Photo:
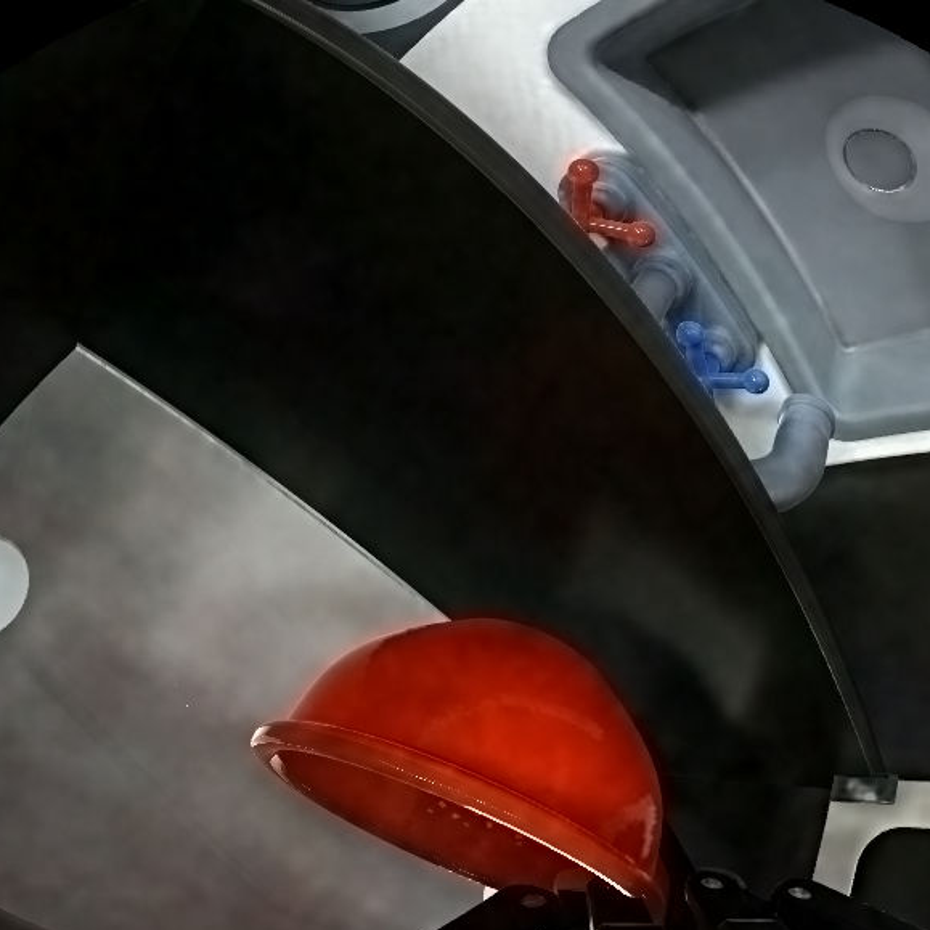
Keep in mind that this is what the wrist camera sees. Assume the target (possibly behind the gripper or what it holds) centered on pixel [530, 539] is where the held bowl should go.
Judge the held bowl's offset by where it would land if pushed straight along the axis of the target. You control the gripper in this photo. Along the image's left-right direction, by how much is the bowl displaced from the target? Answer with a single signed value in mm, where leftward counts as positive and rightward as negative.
-14.1 mm
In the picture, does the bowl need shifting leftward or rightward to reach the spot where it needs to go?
It needs shifting leftward.
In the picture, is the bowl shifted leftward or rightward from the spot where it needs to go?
It's shifted rightward.
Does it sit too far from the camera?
Yes.
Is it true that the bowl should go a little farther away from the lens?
No
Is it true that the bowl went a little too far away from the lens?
Yes
